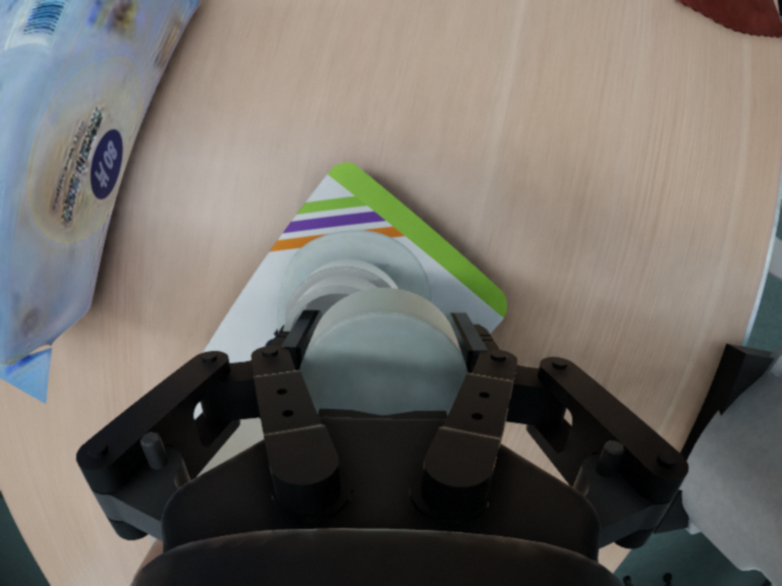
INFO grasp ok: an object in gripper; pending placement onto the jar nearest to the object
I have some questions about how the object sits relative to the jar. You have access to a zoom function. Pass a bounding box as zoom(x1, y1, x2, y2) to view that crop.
zoom(160, 216, 530, 586)
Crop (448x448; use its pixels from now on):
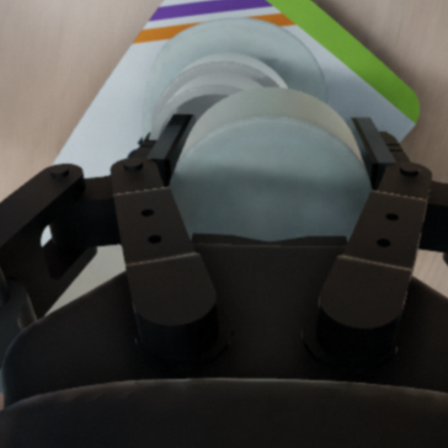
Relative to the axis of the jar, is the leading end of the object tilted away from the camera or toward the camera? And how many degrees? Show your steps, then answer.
Leading end at (271, 172)
20 mm back along its center line: (270, 208)
If it were straight, that would be at (270, 202)
The difference has a component of 6.2 px away from the camera
At about 3.42 px/mm, that's 6.2 / 3.42 = 1.8 mm
Its back end leans asin(1.8 / 20) = 5° that way, so its leading end points toward the camera
Answer: toward, 5°
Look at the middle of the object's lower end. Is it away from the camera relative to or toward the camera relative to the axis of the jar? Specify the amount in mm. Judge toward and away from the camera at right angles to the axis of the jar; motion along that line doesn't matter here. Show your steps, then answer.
Leading end at (271, 172), jar at (217, 154)
Gap along the axis ≈ 5.3 mm
Pushed straight on, it lands at (271, 165)
Its miss has a component of 1.6 px away from the camera
Scale that way ≈ 3.01 px/mm
Offset = 1.6 / 3.01 = 0.5 mm
Answer: away, 0.5 mm
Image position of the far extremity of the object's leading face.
(257, 242)
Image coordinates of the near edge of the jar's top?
(228, 84)
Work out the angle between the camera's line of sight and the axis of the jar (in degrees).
22°
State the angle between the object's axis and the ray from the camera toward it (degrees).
28°
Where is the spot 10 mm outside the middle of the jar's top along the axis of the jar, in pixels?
(213, 167)
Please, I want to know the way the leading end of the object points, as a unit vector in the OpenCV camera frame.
[-0.01, -0.32, 0.95]
